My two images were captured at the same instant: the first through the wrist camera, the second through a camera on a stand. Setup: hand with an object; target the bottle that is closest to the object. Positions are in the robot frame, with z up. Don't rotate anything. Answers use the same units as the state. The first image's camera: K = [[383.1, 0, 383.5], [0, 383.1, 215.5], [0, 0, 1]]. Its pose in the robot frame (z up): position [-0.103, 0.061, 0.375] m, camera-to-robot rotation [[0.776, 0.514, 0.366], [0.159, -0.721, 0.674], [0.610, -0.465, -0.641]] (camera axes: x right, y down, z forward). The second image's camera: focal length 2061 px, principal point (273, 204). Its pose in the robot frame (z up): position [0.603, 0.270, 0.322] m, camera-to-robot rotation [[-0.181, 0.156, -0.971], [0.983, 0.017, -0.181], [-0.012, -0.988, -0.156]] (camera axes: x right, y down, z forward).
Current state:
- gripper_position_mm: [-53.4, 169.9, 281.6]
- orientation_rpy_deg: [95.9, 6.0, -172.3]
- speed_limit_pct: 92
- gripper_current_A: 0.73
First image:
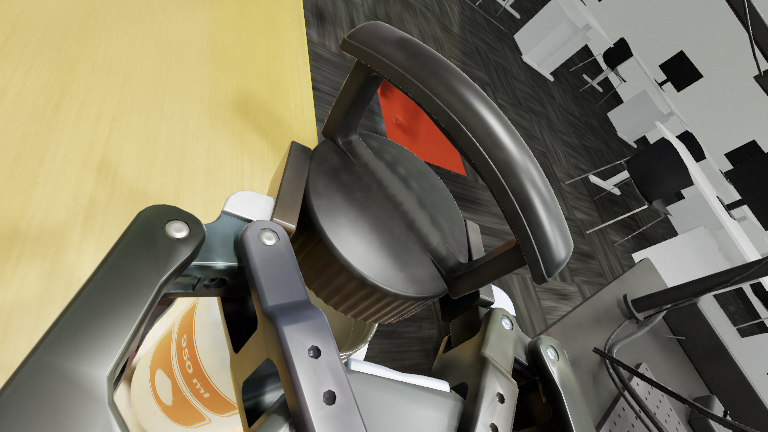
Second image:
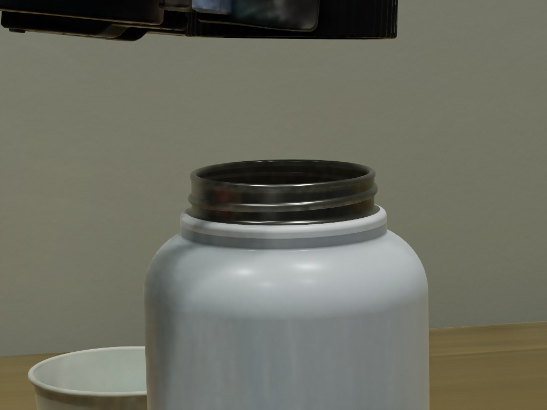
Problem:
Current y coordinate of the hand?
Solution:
169.9

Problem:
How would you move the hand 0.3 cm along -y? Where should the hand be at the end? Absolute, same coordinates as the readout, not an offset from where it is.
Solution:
[-53.4, 166.9, 281.6]
